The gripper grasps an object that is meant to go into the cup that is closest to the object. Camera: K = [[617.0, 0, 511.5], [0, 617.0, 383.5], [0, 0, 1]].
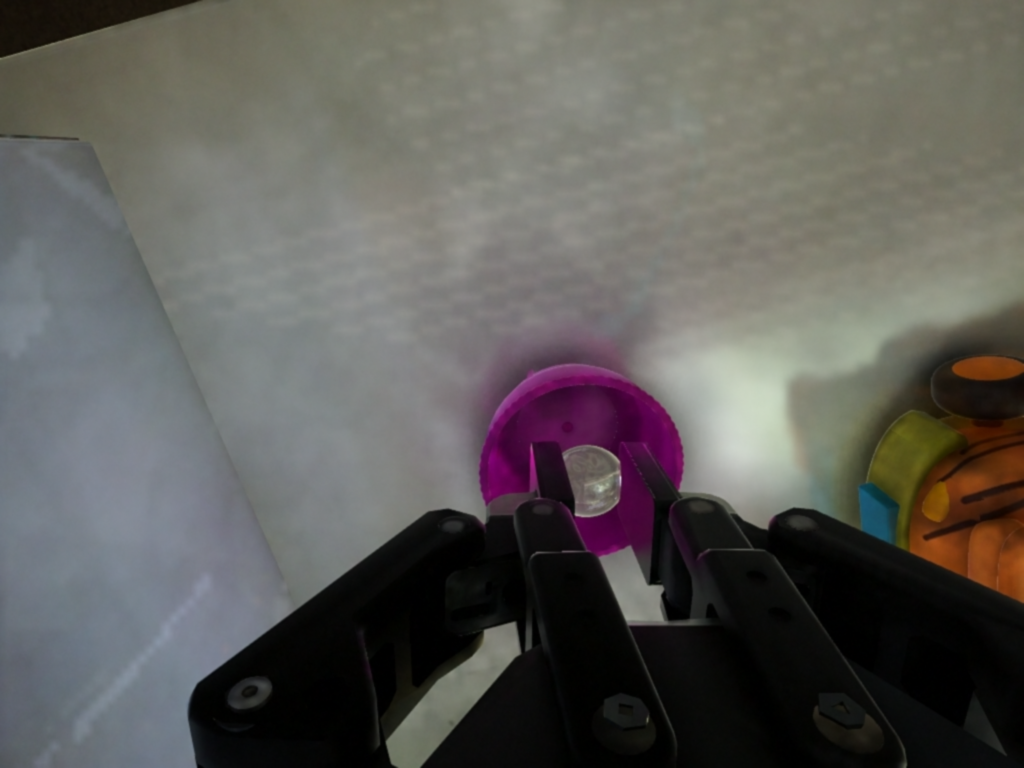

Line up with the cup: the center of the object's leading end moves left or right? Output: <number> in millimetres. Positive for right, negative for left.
0
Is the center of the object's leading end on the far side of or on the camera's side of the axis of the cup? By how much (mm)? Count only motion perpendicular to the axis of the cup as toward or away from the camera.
0 mm
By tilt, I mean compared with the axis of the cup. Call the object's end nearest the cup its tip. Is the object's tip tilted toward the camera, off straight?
No.
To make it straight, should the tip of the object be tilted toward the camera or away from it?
The tip should be tilted 4° toward the camera.
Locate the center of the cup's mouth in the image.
(582, 473)
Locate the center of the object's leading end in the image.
(585, 477)
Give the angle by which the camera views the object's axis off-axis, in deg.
27 deg
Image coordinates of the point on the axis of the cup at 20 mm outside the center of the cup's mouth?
(594, 511)
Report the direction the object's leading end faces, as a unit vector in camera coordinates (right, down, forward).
[-0.04, -0.28, 0.96]
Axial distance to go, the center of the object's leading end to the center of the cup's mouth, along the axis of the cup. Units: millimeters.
3 mm
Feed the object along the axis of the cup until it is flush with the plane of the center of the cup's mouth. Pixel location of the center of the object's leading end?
(583, 472)
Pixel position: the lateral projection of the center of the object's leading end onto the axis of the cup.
(584, 479)
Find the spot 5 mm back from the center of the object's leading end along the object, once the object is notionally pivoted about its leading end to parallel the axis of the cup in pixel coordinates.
(588, 486)
